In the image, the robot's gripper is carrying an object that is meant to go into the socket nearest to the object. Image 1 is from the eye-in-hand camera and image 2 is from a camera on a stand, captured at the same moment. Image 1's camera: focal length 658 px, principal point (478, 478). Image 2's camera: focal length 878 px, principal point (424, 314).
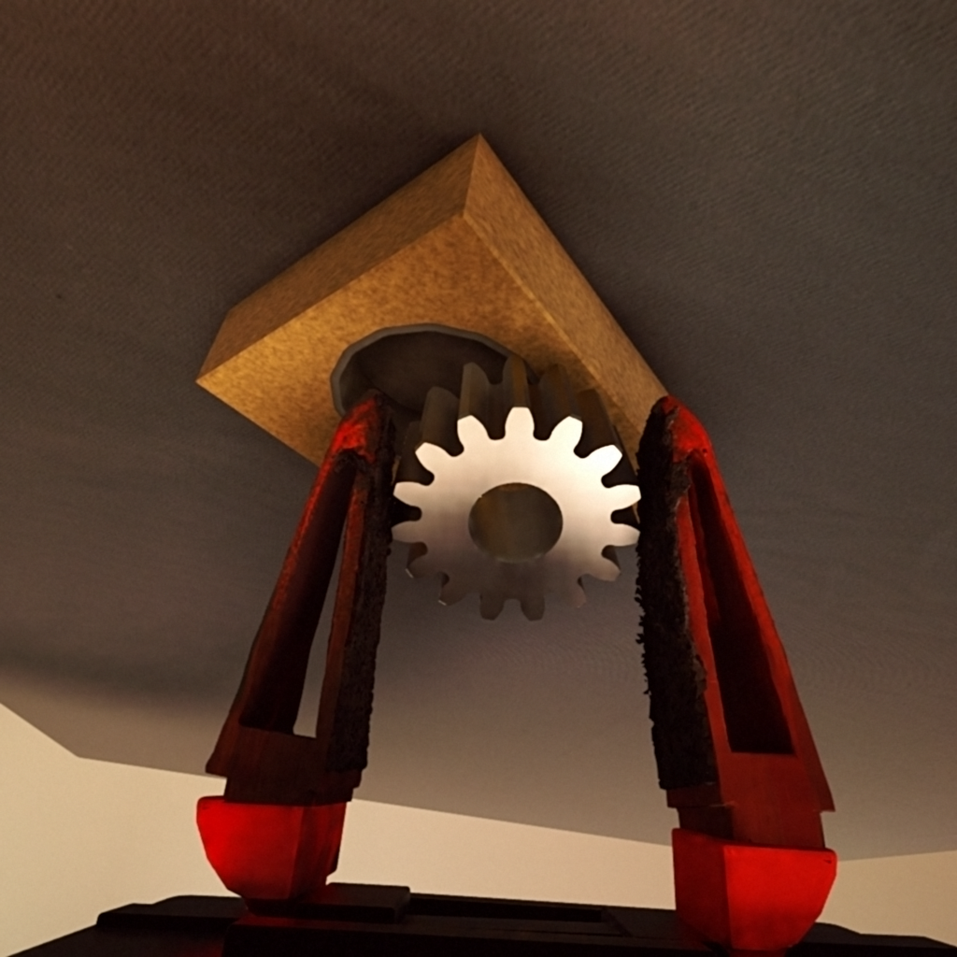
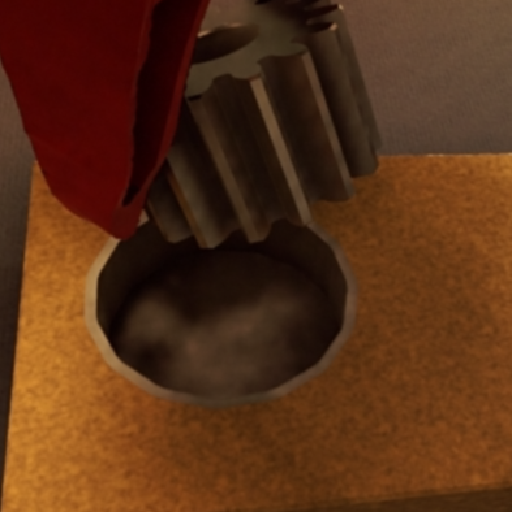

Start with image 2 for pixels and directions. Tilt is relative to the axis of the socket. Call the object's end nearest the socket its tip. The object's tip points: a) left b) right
b

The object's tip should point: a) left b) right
a

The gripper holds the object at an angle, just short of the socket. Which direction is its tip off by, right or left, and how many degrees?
Right, 19.6 degrees

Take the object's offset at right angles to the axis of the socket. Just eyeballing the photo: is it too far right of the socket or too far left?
It's too far right.

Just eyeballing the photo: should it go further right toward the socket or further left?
It should go further left.

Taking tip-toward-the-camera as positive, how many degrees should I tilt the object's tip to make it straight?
-19.8 degrees

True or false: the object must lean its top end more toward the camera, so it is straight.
True

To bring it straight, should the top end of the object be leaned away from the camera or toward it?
Lean it 19.8 degrees toward the camera.

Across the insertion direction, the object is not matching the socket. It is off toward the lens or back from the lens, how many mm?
Back from the lens, 14.7 mm.

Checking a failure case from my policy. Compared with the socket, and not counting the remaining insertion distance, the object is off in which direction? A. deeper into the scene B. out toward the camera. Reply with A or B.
A
